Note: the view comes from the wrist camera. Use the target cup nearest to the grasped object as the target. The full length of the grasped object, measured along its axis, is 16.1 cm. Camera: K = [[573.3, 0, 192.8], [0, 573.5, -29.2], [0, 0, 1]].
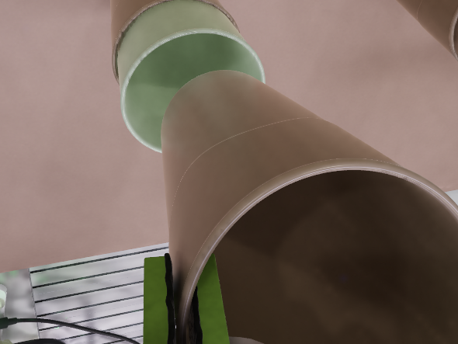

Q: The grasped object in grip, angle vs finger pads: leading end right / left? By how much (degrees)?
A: Left, 4.0 deg
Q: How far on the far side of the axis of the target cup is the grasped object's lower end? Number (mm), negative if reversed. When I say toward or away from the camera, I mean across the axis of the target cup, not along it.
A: -0.4
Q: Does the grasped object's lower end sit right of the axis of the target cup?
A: Yes
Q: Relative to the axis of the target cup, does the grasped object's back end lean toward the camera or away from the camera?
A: Toward
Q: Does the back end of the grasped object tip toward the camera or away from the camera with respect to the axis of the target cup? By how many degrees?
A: Toward, 19.4 deg
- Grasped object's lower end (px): (221, 129)
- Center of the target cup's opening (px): (195, 95)
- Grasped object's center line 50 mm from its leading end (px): (244, 165)
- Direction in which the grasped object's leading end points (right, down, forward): [-0.16, -0.05, 0.99]
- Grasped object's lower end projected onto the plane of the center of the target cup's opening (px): (205, 91)
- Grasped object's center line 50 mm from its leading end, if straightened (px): (249, 197)
